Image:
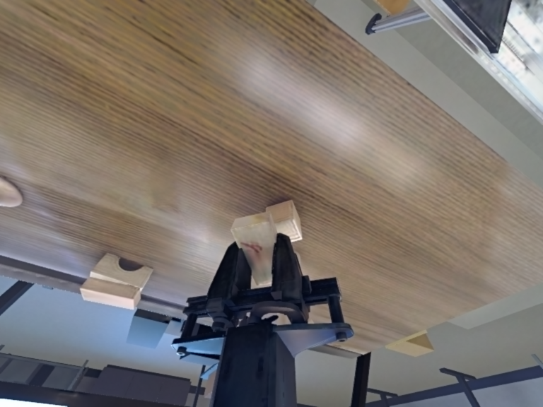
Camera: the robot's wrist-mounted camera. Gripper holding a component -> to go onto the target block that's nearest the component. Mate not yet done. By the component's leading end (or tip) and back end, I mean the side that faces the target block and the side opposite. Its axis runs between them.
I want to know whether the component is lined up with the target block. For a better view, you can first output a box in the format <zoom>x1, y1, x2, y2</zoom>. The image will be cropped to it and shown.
<zoom>180, 150, 320, 290</zoom>
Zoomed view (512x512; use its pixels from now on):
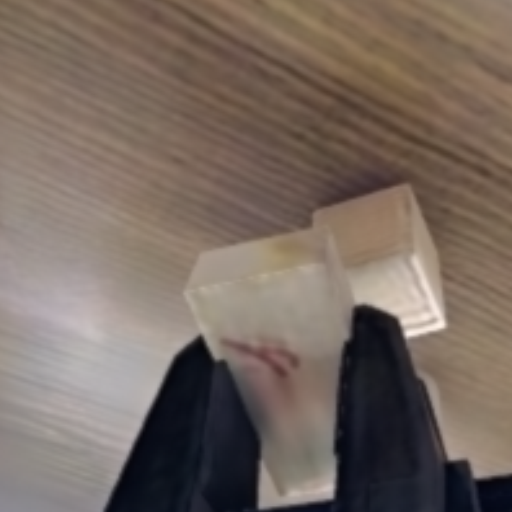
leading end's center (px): x=306, y=346
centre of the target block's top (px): x=378, y=305
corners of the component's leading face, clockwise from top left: x=199, y=251, x=329, y=222, x=400, y=430, x=287, y=448
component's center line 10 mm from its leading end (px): x=301, y=376
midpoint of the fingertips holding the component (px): x=301, y=358
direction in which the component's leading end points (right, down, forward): [0.07, -0.47, 0.88]
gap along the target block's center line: 21.9 mm
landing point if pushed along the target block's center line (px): x=311, y=280
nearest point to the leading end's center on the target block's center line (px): x=379, y=372
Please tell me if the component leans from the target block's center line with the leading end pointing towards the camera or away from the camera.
away
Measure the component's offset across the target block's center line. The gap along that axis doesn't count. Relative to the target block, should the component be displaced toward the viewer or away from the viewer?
Away from the viewer
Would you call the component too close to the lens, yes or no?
Yes
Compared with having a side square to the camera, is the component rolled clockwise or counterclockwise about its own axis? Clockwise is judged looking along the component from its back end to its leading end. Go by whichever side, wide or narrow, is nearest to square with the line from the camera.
counterclockwise
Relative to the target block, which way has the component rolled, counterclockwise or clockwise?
clockwise
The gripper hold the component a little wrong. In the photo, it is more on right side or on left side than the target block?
Left side
